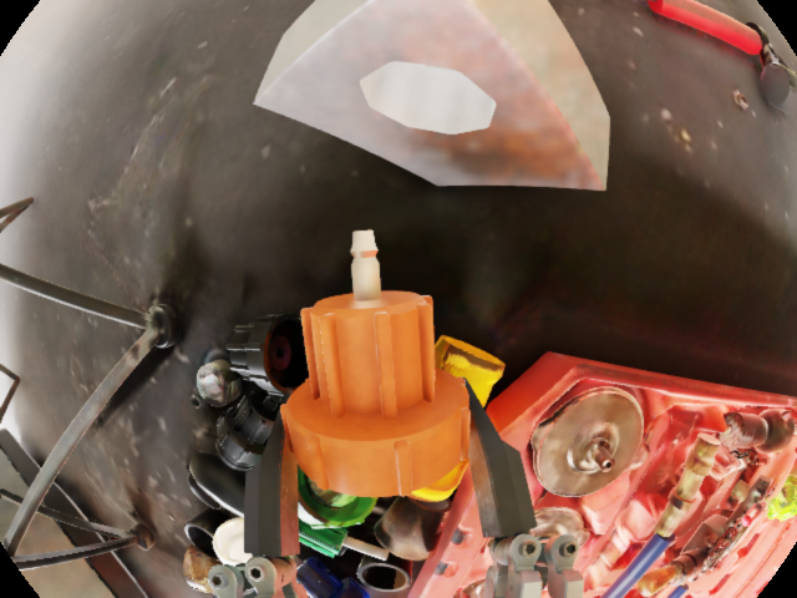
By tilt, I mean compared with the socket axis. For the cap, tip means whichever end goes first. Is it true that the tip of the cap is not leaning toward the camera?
No
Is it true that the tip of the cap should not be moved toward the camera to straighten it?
Yes
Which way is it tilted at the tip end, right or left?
left
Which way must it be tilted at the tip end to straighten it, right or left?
right
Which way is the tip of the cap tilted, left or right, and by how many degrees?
Left, 16.8 degrees
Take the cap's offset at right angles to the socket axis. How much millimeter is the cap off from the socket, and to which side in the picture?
9.4 mm to the left
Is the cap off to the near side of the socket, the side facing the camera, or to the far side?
far
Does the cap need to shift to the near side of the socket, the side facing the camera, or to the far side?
near
